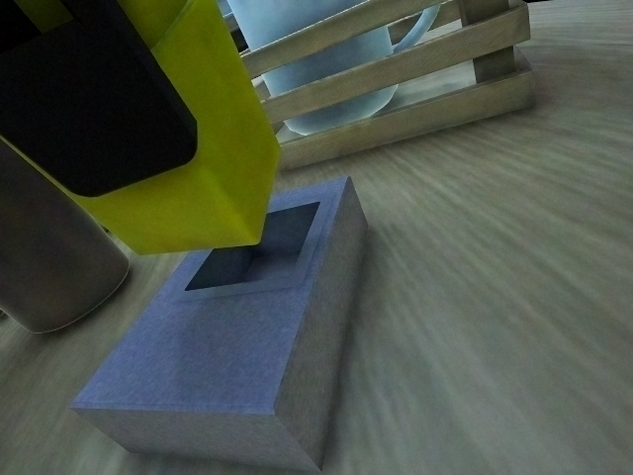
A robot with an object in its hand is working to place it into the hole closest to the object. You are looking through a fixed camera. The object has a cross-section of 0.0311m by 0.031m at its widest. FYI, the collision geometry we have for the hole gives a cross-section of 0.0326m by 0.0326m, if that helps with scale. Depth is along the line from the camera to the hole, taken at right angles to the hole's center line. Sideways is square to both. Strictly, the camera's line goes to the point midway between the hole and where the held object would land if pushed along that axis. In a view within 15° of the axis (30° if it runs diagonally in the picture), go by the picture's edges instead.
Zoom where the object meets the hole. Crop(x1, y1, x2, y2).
crop(50, 60, 410, 420)
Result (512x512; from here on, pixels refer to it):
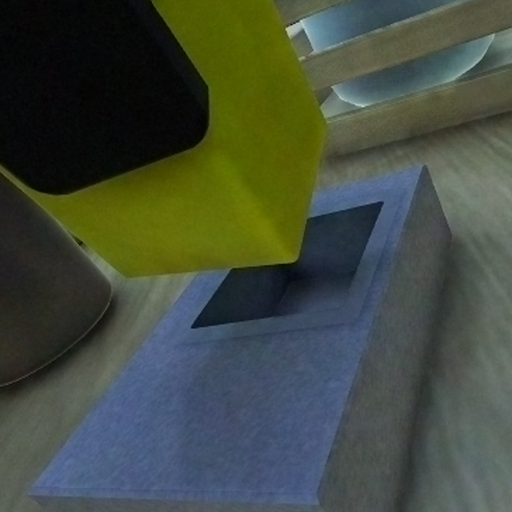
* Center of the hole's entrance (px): [292, 260]
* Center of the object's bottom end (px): [231, 196]
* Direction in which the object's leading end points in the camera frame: [0.27, 0.59, 0.76]
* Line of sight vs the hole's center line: 63°
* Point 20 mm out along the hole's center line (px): [241, 174]
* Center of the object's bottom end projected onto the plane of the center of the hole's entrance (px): [281, 278]
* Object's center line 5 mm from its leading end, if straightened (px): [215, 171]

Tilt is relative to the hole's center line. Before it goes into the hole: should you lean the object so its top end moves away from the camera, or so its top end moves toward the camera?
away

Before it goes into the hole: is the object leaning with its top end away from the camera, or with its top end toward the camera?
toward

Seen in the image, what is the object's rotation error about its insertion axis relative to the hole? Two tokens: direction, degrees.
anticlockwise 2

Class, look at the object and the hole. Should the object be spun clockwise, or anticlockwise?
clockwise

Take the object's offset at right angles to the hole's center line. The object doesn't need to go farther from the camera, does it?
Yes, it does.

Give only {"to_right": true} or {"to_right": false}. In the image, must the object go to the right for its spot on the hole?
{"to_right": true}
